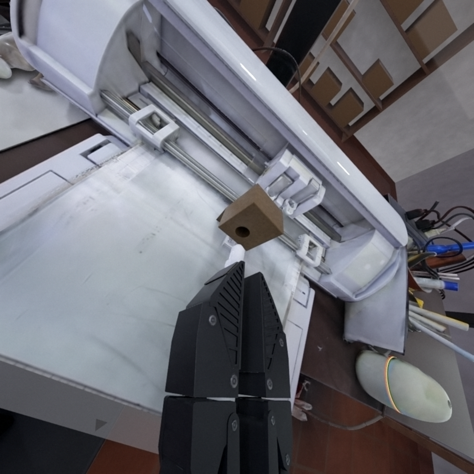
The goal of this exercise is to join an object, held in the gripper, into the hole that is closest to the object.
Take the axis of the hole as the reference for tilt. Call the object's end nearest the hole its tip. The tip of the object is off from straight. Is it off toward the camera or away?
toward
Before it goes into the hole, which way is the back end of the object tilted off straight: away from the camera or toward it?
The back end is tilted 7.8° away from the camera.
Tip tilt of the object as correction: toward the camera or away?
As correction, the tip should be tilted 7.8° away from the camera.
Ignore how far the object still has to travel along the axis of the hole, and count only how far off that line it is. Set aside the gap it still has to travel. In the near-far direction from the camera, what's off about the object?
It's too far from the camera.
